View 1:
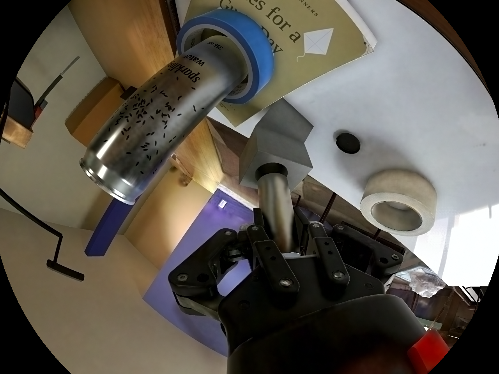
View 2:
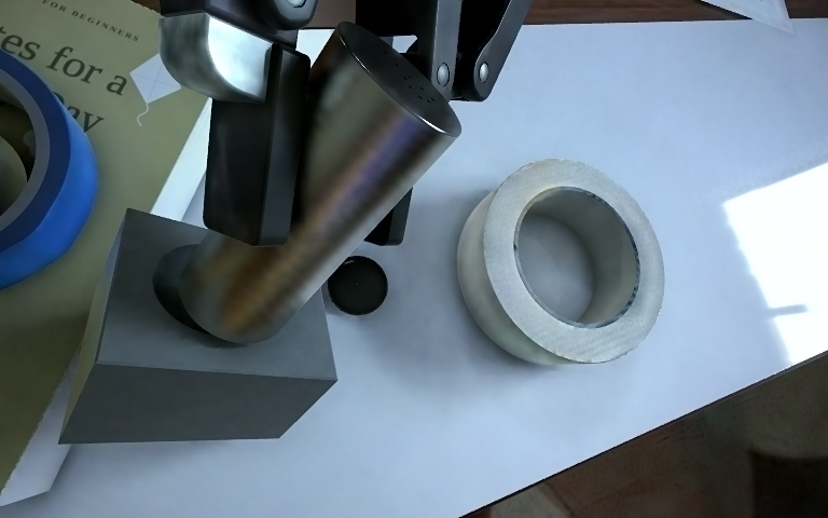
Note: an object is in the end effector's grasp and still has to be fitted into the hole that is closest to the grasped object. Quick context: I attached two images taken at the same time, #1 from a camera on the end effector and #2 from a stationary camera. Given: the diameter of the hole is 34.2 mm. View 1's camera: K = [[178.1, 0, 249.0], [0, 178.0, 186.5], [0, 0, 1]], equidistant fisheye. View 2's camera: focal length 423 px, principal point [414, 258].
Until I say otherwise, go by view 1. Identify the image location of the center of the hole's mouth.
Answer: [271, 174]

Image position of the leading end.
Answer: [272, 182]

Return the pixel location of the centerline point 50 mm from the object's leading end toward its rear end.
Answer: [278, 227]

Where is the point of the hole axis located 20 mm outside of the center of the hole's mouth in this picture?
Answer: [273, 190]

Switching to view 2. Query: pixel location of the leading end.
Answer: [237, 295]

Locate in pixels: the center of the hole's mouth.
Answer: [217, 287]

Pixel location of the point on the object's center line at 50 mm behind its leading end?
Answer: [331, 174]

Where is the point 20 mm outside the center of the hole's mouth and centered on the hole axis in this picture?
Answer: [244, 243]

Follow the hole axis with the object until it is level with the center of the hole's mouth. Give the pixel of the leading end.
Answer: [230, 305]

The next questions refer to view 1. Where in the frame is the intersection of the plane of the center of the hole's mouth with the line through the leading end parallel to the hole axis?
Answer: [272, 179]

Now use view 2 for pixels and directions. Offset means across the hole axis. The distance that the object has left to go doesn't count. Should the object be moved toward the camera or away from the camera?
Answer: away from the camera

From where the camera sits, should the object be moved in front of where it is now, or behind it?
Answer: behind

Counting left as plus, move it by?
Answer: 6.0 mm

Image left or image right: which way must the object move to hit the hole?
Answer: Image left

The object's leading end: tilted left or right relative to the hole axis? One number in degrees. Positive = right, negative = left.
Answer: -3
